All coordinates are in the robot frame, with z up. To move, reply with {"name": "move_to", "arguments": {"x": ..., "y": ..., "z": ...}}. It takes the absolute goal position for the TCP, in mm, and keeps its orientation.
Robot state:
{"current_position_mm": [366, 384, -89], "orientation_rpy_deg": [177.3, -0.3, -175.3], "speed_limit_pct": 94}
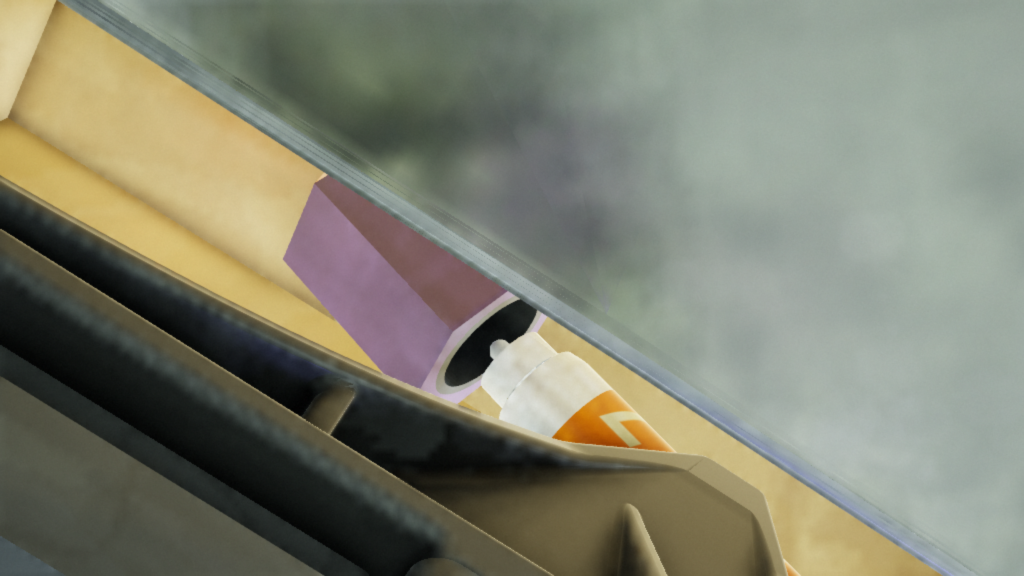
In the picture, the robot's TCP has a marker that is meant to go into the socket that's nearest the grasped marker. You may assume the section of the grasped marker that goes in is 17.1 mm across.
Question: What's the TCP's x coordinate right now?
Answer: 366 mm
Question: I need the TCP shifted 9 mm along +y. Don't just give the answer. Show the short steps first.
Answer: Now at [366, 384, -89]
Move by [0, 9, 0]
x: 366 + 0 = 366
y: 384 + 9 = 393
z: -89 + 0 = -89
So: {"name": "move_to", "arguments": {"x": 366, "y": 393, "z": -89}}
